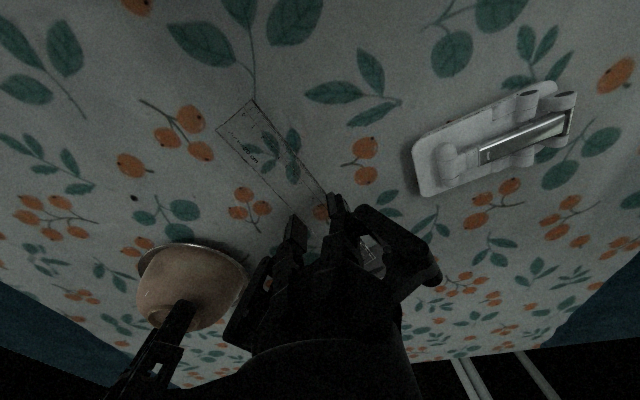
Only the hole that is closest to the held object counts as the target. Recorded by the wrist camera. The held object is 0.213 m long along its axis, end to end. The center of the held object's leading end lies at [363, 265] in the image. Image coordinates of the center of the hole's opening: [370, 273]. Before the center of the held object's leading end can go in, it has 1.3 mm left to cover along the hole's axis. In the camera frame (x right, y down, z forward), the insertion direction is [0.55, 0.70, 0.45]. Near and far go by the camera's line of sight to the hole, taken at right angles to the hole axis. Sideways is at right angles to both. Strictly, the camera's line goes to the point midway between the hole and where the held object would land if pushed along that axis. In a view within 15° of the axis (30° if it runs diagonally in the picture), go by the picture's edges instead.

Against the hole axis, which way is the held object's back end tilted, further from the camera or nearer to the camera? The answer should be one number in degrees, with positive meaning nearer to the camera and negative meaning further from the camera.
0.8
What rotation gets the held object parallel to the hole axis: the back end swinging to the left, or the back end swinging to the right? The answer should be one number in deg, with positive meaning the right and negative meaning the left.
0.8
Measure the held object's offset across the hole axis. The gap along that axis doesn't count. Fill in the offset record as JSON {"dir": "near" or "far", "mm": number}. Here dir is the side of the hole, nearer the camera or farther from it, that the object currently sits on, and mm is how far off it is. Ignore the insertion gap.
{"dir": "far", "mm": 13.4}
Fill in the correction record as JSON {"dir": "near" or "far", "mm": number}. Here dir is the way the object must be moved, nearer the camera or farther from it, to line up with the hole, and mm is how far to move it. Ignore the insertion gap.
{"dir": "near", "mm": 13.4}
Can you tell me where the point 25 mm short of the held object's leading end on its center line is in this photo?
[354, 254]
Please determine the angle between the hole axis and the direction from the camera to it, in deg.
37.9
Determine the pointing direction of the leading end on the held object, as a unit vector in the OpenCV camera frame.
[0.56, 0.68, 0.47]
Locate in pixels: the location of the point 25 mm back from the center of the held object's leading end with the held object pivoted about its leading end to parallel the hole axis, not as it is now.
[354, 254]
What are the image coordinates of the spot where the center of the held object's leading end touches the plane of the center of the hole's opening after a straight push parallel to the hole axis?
[364, 266]
